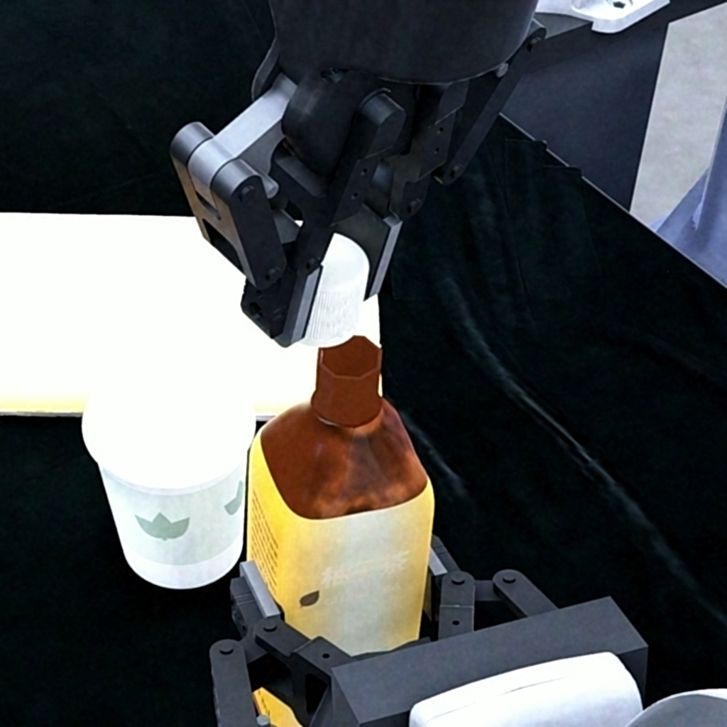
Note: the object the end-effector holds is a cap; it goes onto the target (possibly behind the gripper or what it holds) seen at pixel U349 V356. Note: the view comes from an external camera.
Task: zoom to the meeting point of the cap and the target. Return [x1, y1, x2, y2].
[160, 220, 400, 460]
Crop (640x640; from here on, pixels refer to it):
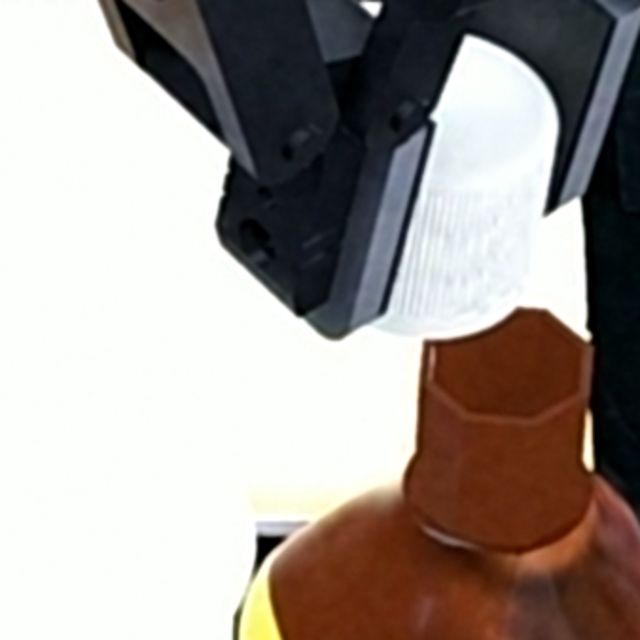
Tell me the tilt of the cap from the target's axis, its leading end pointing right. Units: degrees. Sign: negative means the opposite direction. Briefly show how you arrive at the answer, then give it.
Leading end at (414, 257)
20 mm back along its center line: (434, 136)
If it were straight, that would be at (420, 135)
The difference has a component of 13.7 px right
At about 8.33 px/mm, that's 13.7 / 8.33 = 1.6 mm
Its back end leans asin(1.6 / 20) = 5° that way, so its leading end points left
Final answer: -5
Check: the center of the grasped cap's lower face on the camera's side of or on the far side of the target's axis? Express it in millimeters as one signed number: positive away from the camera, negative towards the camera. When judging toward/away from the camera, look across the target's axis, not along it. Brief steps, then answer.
Leading end at (414, 257), target at (505, 363)
Gap along the axis ≈ 20.3 mm
Pushed straight on, it lands at (409, 374)
Its miss has a component of 16.4 px towards the camera
Scale that way ≈ 5.54 px/mm
Offset = 16.4 / 5.54 = 3.0 mm
Final answer: -3.0
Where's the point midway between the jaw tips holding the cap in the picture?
(411, 190)
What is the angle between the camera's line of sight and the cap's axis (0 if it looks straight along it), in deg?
47°
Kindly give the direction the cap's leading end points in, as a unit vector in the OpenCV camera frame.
[-0.14, 0.70, 0.70]
